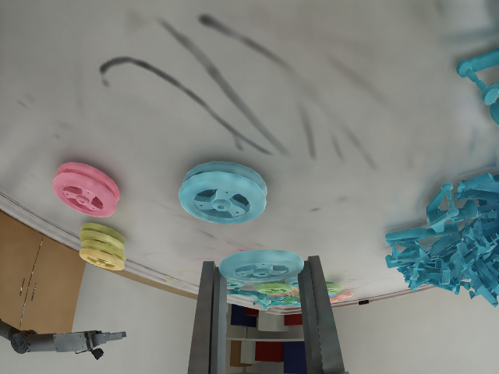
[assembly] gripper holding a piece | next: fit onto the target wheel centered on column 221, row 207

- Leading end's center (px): (261, 261)
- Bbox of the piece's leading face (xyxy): [219, 246, 302, 272]
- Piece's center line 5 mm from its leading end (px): (261, 274)
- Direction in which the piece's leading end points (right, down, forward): [-0.03, -0.83, 0.56]
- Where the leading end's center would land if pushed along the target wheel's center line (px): (261, 226)

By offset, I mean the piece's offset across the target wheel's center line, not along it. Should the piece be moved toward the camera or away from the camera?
toward the camera

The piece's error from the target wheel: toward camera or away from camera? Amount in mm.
Away from camera, 13 mm.

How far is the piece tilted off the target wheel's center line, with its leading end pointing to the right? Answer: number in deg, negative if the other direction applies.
-4

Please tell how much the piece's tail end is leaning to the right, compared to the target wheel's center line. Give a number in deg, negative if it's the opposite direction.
+4
